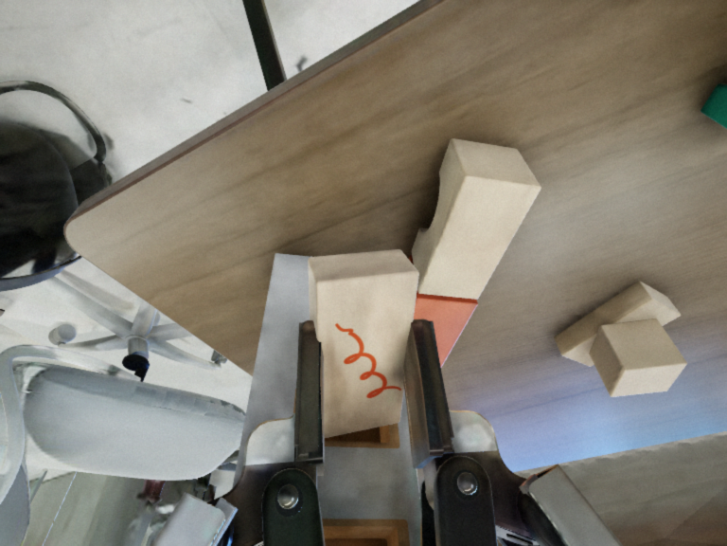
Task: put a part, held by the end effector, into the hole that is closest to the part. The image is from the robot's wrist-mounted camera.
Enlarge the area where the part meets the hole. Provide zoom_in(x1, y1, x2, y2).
zoom_in(240, 240, 510, 510)
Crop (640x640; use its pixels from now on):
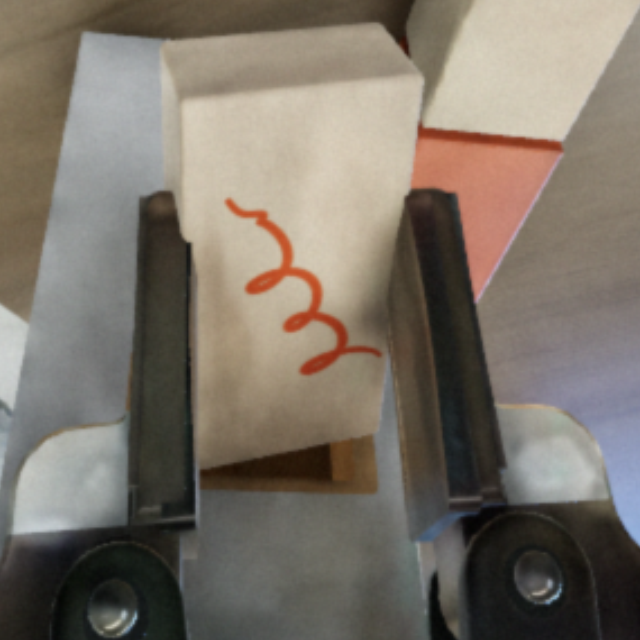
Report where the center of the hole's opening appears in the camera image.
(251, 419)
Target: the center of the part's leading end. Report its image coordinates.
(273, 413)
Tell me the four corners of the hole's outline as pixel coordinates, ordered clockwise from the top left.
(152, 360), (346, 370), (355, 480), (143, 474)
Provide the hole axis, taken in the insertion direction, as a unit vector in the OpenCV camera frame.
[-0.16, 0.70, 0.69]
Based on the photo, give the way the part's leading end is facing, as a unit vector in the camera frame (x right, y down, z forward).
[-0.04, 0.87, 0.49]
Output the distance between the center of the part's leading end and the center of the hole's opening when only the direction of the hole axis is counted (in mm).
3.7 mm
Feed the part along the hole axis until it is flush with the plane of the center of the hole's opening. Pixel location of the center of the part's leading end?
(269, 424)
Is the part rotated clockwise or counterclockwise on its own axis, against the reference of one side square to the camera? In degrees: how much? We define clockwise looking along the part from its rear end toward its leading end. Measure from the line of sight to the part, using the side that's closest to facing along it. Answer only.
Counterclockwise, 17°
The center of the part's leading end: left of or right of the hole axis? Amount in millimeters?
Right, 3.0 mm
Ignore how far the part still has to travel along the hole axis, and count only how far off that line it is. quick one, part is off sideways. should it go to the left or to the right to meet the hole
to the left
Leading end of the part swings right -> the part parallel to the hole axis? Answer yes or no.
No
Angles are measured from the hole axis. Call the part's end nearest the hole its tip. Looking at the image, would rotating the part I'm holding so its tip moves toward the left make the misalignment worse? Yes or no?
No
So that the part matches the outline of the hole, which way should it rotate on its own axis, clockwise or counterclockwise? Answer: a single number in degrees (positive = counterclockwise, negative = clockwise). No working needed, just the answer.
-12
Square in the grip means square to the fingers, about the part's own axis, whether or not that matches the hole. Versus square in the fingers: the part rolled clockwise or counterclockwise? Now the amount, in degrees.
Counterclockwise, 11°
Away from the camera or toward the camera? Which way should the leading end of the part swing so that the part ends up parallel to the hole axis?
Away
